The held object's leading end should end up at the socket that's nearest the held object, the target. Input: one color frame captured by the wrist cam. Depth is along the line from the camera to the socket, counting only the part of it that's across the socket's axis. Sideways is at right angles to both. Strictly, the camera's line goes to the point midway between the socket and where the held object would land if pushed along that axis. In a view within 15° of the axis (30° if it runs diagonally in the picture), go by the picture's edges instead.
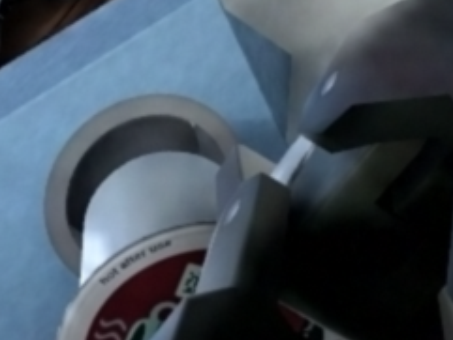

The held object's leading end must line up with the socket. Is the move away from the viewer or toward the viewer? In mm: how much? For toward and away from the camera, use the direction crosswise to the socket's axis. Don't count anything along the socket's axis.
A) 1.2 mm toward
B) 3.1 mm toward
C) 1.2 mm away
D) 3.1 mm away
B

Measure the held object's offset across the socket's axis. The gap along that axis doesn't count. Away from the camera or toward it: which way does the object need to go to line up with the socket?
toward

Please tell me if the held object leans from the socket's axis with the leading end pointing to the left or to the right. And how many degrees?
Right, 11 degrees

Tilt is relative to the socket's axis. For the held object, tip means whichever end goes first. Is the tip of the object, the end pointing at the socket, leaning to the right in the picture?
Yes
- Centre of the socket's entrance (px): (150, 197)
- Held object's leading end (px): (165, 222)
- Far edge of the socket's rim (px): (195, 252)
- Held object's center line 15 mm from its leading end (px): (176, 259)
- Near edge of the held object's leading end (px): (119, 164)
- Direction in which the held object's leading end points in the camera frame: [-0.15, -0.38, 0.91]
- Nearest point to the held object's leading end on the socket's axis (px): (161, 210)
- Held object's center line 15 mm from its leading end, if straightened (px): (191, 254)
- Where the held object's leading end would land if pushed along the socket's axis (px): (155, 209)
